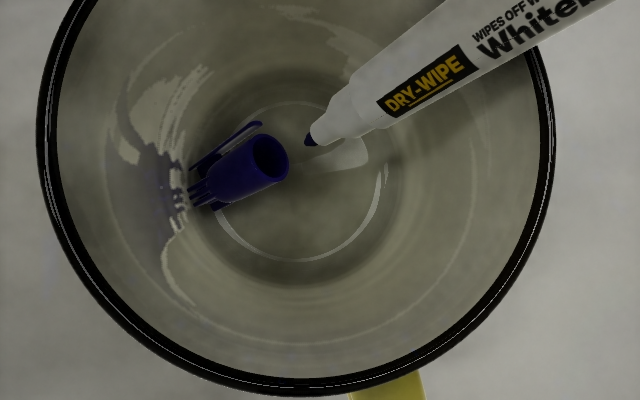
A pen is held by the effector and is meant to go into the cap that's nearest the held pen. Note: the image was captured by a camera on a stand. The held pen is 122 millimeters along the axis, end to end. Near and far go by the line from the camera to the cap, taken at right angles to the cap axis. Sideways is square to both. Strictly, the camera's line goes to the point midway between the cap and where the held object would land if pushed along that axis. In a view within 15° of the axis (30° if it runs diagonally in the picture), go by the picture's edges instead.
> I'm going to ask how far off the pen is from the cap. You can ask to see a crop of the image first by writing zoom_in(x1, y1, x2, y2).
zoom_in(240, 60, 430, 250)
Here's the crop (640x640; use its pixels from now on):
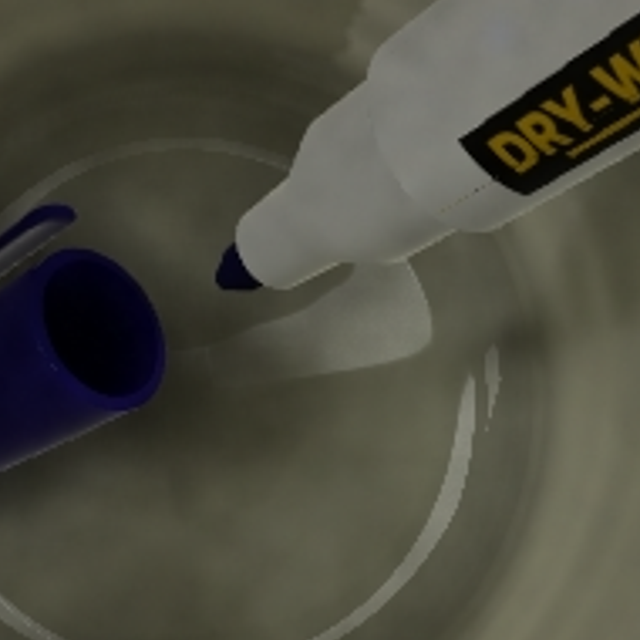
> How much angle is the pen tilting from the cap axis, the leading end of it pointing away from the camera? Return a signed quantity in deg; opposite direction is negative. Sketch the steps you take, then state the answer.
If it were straight, the pen would be seen about 52° from end-on
It's seen about 42° from end-on
Its tail end leans 52 - 42 = 10° toward the camera, so its leading end points away from the camera
=> 10
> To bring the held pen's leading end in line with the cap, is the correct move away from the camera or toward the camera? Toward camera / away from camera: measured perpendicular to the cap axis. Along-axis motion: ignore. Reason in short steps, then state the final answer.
Leading end at (221, 282), cap at (102, 327)
Gap along the axis ≈ 10.7 mm
Pushed straight in, it lands at (142, 325)
Its miss has a component of 36.0 px away from the camera
Scale that way ≈ 7.38 px/mm
Offset = 36.0 / 7.38 = 4.9 mm
=> toward
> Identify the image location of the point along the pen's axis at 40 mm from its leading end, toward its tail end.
(576, 46)
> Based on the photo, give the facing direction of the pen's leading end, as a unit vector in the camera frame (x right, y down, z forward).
[-0.59, 0.25, 0.77]
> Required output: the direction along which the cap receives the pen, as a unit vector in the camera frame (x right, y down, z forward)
[-0.72, 0.28, 0.64]
